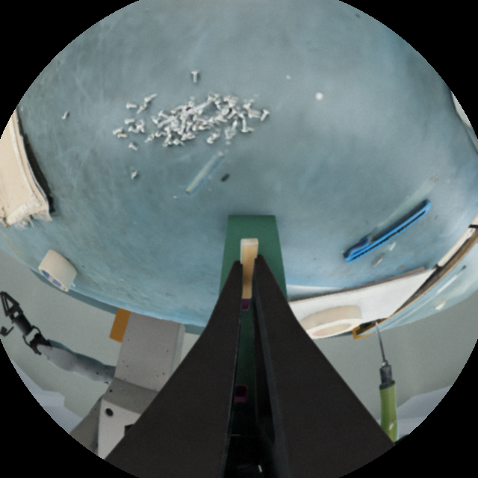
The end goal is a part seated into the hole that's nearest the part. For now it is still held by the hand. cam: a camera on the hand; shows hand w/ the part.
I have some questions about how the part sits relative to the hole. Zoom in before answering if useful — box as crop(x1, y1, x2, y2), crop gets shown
crop(200, 240, 300, 340)
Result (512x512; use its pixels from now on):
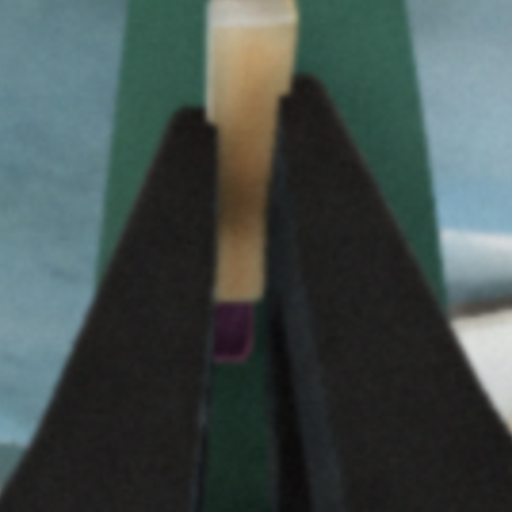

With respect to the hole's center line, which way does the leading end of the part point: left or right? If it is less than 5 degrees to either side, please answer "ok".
ok

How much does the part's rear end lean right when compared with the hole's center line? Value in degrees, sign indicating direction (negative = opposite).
1

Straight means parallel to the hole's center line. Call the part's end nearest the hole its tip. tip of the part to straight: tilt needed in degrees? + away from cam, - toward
-2°

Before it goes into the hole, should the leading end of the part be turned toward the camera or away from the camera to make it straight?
toward

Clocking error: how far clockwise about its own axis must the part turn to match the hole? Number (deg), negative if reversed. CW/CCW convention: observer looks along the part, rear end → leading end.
5

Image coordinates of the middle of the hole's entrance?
(196, 320)

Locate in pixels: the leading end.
(234, 290)

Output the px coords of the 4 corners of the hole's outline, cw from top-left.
(147, 284), (247, 286), (247, 357), (142, 354)

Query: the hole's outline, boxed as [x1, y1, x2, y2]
[142, 284, 247, 357]

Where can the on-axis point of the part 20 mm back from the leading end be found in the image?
(240, 195)

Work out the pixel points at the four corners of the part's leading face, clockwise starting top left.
(205, 278), (260, 275), (263, 302), (207, 305)

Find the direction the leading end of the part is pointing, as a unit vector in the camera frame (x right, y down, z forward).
[0.00, 0.67, 0.74]

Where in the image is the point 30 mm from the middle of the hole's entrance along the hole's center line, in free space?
(185, 175)

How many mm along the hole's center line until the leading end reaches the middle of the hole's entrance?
8.6 mm

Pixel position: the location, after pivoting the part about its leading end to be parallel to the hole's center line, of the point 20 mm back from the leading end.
(235, 188)

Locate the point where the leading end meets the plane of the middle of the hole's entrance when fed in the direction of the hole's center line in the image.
(233, 323)
